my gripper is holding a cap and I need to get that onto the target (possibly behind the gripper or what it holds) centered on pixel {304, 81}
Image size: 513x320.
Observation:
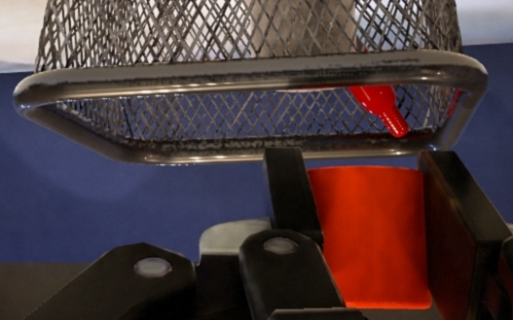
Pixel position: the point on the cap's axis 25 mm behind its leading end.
[359, 306]

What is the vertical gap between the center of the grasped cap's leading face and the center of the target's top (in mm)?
23.5 mm

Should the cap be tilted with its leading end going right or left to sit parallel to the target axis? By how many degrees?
Left, 1 degree

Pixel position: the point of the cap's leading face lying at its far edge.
[353, 185]

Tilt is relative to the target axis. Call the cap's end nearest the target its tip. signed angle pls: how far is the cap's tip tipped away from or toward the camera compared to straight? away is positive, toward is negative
+2°

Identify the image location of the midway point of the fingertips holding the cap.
[354, 197]

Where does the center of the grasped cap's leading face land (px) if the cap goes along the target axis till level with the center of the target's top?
[349, 61]

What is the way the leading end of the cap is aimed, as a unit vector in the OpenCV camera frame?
[0.01, -0.97, 0.24]

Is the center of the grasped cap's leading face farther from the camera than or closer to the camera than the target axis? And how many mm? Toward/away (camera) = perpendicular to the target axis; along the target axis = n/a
Closer, 17.1 mm

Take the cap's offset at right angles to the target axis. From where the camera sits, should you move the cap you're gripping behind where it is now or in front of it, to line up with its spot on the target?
Behind

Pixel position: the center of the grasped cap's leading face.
[355, 176]
